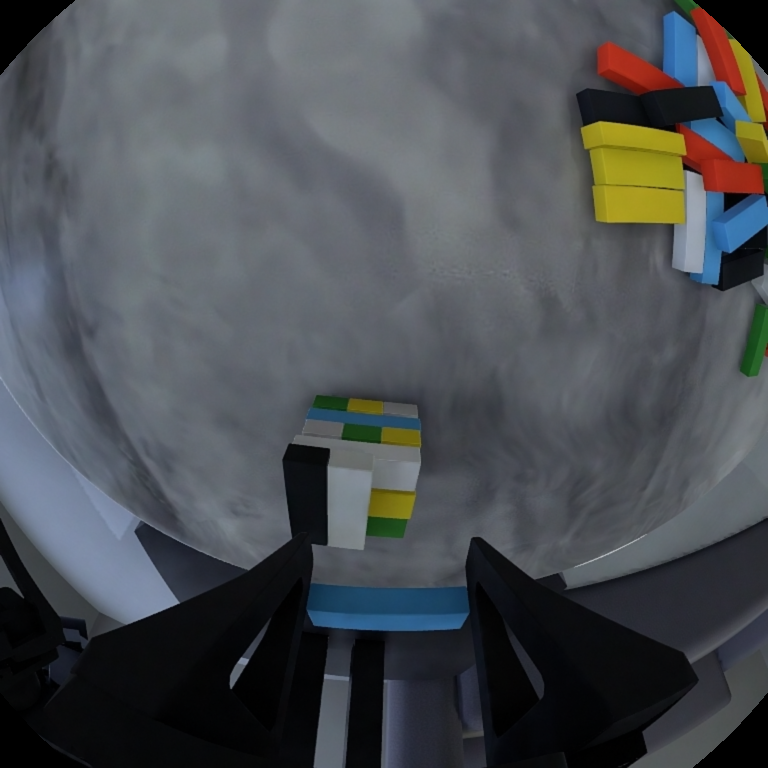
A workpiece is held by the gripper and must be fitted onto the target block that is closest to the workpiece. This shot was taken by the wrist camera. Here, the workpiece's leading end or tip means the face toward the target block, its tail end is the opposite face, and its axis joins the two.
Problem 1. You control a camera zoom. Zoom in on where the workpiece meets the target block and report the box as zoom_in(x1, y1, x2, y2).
zoom_in(310, 430, 580, 700)
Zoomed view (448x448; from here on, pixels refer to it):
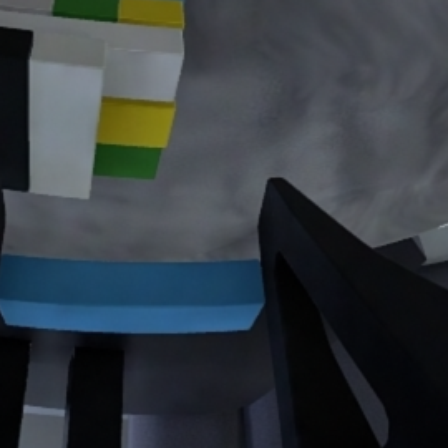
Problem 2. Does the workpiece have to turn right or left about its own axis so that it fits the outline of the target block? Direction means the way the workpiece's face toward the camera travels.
Right
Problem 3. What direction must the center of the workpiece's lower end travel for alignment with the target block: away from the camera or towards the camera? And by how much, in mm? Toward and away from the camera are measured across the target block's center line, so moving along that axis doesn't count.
2 mm away
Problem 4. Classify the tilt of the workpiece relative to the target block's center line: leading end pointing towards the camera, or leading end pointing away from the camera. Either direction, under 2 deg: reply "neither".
neither
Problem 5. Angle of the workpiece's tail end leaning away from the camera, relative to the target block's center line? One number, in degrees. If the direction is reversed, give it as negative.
1
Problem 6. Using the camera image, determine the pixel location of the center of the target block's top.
(133, 127)
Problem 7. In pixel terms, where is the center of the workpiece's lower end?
(129, 277)
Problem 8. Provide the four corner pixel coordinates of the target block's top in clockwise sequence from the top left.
(97, 102), (176, 108), (167, 149), (94, 144)
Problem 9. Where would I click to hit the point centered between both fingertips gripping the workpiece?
(133, 201)
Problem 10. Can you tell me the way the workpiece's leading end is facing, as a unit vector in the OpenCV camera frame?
[0.02, -0.49, 0.87]
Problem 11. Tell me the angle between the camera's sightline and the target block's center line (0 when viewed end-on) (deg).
49
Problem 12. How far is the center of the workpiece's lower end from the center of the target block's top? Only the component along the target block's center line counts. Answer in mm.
45 mm
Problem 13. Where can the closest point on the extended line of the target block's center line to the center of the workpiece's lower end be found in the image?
(131, 281)
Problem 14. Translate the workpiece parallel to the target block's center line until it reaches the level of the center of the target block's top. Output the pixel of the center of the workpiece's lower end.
(132, 122)
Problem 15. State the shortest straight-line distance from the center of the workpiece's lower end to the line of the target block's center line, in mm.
2
